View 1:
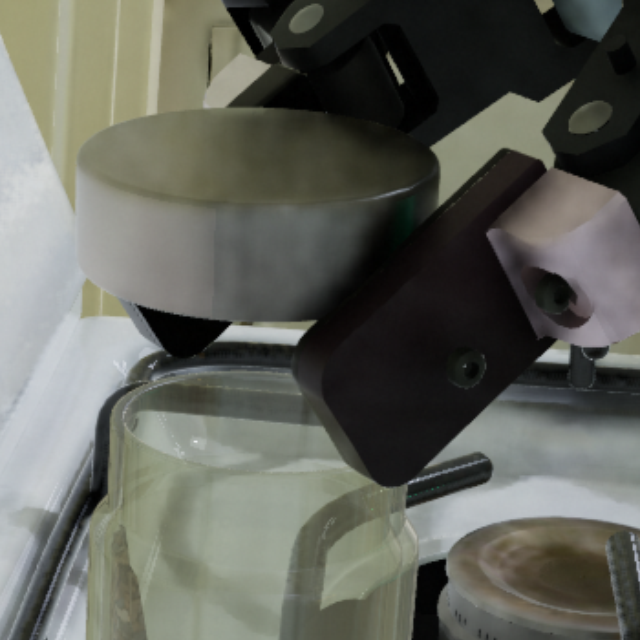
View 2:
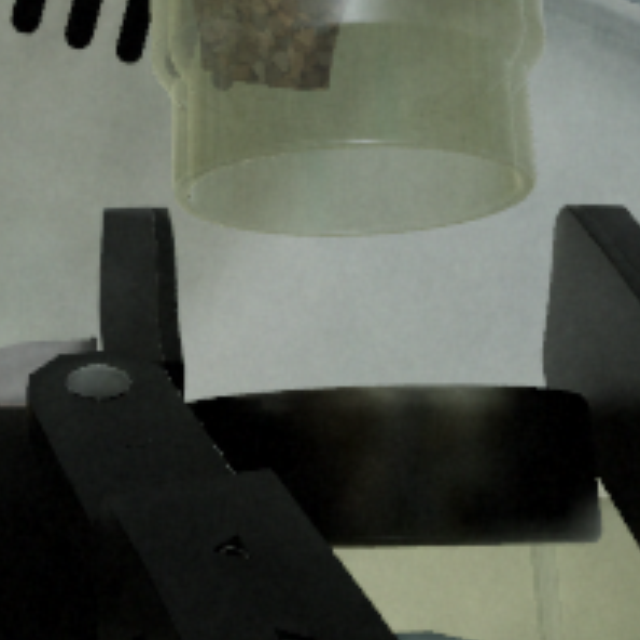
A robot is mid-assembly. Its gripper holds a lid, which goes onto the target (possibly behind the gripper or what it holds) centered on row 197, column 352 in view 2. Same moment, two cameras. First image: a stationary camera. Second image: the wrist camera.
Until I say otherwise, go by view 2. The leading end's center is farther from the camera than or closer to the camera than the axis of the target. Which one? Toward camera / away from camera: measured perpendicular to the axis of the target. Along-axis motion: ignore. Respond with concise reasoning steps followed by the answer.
View 2: leading end at (368,405), target at (352,197)
View 1: leading end at (253,262), target at (260,418)
Let g be the gap along the axis, d the offset away from view 2's camera, and s the offset to the right in view 2
s ≈ 0.6 mm
In view 2 it looks 21.4 mm out along the axis: 0.97 g + 0.25 d = 21.4
In view 1 it looks -1.8 mm across the axis (right is positive): -0.72 d + 0.7 s = -1.8
Solving: g = 21.3 mm, d = 3.1 mm
Answer: farther
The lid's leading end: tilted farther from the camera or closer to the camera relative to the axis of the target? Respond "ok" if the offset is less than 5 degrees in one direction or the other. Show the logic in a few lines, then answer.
If it were straight, the lid would be seen about 83° from end-on
It's seen about 85° from end-on
Its rear end leans 85 - 83 = 2° farther from the camera, so its leading end points closer to the camera
Answer: ok
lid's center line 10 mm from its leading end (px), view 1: (256,184)
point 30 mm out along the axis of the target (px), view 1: (272,189)
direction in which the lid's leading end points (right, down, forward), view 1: [0.00, 0.93, 0.36]
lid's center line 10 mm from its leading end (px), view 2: (375,505)
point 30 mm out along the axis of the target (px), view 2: (367,490)
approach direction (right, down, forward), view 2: [0.01, -0.95, 0.32]
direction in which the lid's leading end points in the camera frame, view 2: [-0.02, -0.96, 0.29]
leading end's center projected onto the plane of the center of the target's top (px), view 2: (358,204)
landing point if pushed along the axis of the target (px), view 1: (245,425)
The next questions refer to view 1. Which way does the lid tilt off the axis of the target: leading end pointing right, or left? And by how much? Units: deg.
right, 1 degree
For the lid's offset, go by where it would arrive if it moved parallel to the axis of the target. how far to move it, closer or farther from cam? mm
farther, 2.5 mm
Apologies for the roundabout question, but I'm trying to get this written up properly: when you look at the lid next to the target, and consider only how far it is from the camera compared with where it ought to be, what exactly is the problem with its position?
It's too close to the camera
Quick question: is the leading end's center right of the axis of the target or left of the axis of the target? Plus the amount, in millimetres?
left, 1.8 mm
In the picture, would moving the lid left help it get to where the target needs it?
No
